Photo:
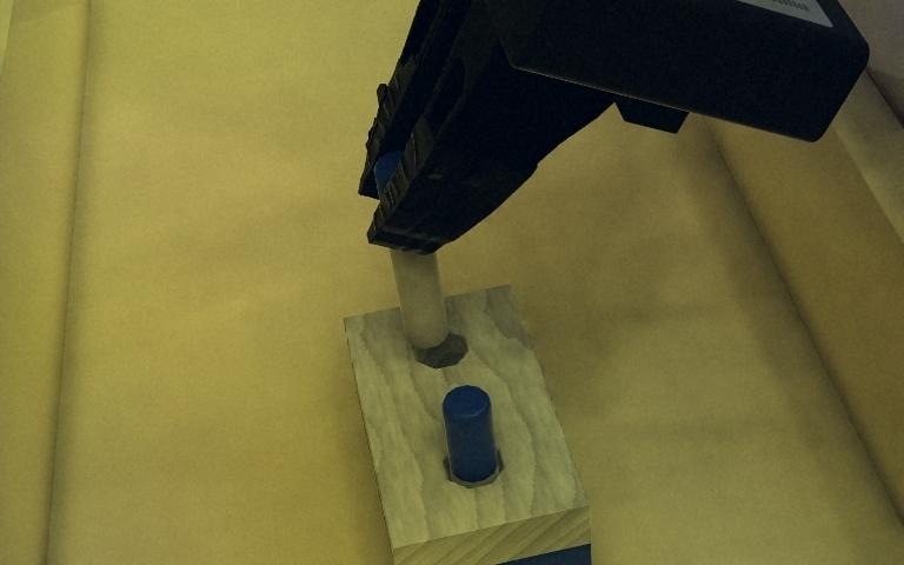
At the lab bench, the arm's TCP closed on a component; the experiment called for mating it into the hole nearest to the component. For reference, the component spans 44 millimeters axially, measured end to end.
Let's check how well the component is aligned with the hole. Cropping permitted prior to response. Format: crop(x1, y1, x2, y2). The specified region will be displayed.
crop(340, 210, 530, 400)
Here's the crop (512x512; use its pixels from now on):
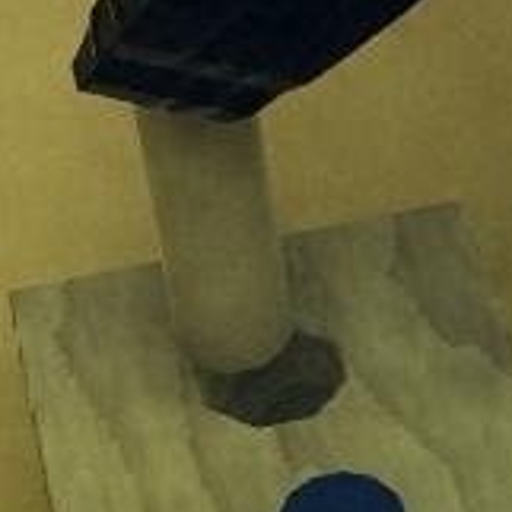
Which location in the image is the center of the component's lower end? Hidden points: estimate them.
[234, 334]
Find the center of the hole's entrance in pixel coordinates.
[271, 371]
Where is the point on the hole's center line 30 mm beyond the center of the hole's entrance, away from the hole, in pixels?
[229, 65]
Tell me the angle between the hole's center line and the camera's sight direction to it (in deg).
46 degrees
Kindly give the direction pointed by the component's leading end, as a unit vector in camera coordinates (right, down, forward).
[0.11, 0.73, 0.67]
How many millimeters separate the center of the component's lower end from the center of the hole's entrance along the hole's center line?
0.3 mm
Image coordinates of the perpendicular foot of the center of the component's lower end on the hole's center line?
[271, 369]
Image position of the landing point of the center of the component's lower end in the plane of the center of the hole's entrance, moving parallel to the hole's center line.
[235, 336]
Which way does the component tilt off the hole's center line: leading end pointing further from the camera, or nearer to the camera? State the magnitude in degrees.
further, 1 degree
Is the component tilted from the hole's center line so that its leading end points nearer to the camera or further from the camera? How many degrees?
further, 1 degree
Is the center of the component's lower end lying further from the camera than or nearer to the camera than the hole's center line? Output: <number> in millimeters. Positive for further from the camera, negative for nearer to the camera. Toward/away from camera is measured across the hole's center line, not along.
4.4
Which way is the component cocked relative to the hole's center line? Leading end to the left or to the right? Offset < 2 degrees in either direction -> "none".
none
